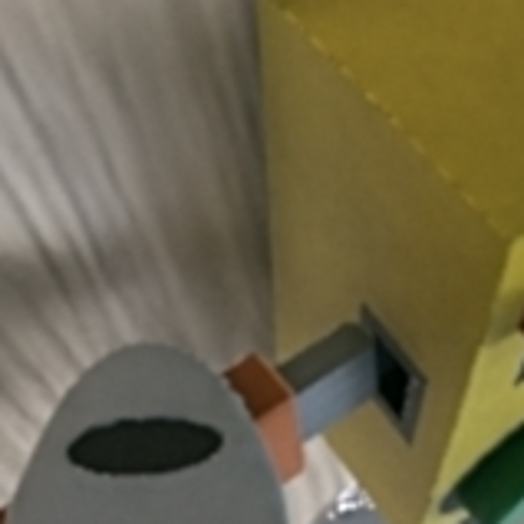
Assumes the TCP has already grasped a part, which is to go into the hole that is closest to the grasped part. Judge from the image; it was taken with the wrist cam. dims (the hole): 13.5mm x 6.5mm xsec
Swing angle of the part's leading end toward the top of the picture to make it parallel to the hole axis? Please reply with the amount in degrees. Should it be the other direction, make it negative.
-1
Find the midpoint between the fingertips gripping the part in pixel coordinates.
(158, 400)
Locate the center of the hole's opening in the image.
(388, 378)
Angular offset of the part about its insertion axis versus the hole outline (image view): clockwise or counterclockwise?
counterclockwise
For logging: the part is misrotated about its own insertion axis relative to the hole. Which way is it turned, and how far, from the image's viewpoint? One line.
counterclockwise 9 degrees
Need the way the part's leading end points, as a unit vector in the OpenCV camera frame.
[0.83, -0.49, 0.26]
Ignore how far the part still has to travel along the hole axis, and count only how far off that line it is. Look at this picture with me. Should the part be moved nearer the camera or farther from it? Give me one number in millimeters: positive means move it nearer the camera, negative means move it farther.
-8.2 mm
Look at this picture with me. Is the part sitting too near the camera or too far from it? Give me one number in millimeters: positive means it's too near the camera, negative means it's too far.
+8.2 mm
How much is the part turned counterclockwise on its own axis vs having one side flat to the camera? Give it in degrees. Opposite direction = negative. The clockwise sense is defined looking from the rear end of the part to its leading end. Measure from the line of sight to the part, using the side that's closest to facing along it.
30
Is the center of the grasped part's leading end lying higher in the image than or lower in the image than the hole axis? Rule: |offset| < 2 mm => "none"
higher
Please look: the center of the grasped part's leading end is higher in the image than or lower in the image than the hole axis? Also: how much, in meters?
higher, 0.0043 m
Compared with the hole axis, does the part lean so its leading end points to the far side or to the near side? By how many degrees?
far side, 1°
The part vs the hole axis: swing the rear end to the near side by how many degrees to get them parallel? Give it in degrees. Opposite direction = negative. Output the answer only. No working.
-1
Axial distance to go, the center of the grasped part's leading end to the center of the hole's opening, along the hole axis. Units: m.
0.0033 m
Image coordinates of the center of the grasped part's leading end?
(368, 354)
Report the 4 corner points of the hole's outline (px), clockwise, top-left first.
(375, 334), (408, 375), (399, 418), (369, 380)
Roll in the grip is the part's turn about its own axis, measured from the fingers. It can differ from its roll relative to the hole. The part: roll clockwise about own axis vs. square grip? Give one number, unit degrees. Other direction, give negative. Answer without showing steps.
-10
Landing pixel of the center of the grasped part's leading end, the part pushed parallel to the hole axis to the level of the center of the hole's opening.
(387, 342)
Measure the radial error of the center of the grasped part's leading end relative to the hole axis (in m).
0.0092 m
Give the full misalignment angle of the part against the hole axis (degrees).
2°
